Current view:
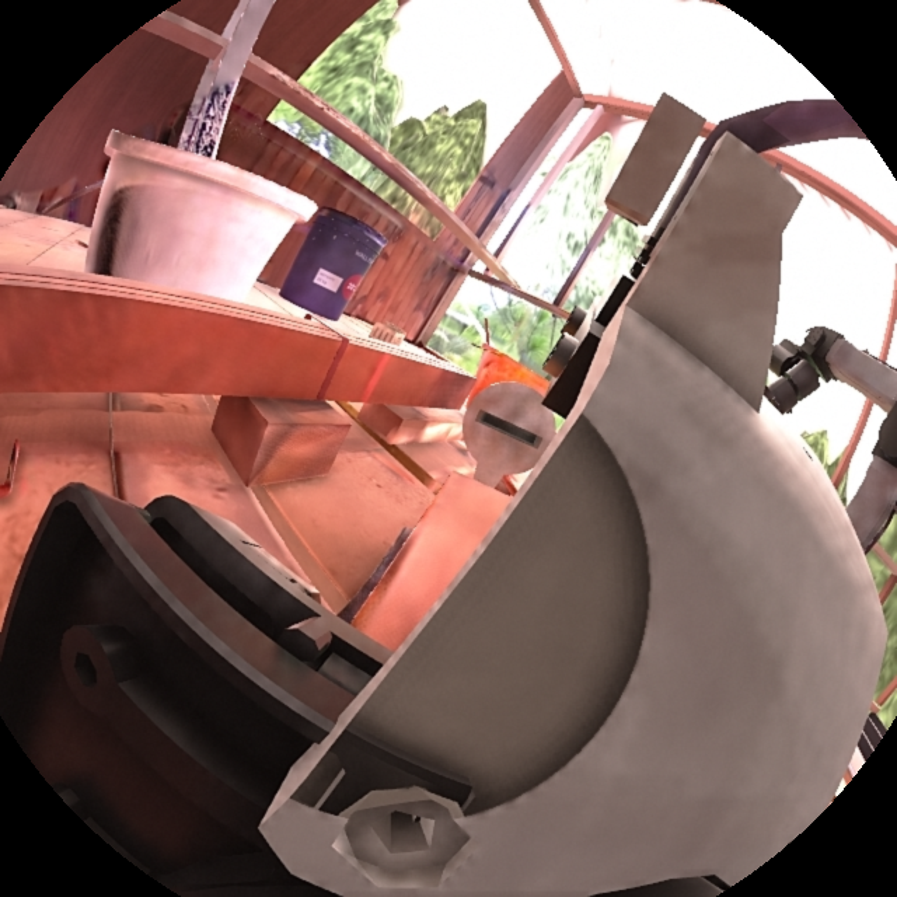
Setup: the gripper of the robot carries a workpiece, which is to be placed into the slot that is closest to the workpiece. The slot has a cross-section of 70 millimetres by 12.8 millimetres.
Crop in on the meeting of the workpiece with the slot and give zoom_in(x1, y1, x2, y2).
zoom_in(380, 400, 570, 590)
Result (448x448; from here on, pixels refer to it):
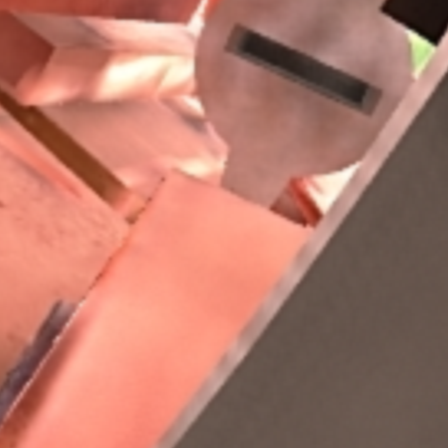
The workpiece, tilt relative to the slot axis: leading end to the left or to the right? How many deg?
right, 3 degrees
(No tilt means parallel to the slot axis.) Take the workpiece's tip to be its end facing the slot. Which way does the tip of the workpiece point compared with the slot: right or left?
Right
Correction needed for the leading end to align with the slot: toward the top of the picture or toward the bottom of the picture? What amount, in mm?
up, 22.8 mm
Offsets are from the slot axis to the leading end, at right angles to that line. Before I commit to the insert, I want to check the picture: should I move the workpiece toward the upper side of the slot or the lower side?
Move it toward the upper side in the picture.
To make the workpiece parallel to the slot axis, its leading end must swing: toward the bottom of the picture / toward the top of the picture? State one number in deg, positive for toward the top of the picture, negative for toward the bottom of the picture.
-3
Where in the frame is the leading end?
[266, 226]
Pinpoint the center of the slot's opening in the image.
[304, 70]
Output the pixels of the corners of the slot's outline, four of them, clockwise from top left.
[244, 29], [373, 87], [362, 111], [234, 52]
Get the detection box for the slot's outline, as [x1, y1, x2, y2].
[234, 29, 373, 111]
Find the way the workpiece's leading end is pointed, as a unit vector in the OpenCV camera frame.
[0.21, -0.26, 0.94]
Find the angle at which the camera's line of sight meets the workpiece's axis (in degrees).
23 degrees
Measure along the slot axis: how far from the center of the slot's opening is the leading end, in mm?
Unclear from nearly end-on: roughly 144 to 186 mm. A side view would help.
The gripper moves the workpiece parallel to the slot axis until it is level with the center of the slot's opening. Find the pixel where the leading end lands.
[281, 114]
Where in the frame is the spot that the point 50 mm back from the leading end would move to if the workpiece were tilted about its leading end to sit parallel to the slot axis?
[256, 291]
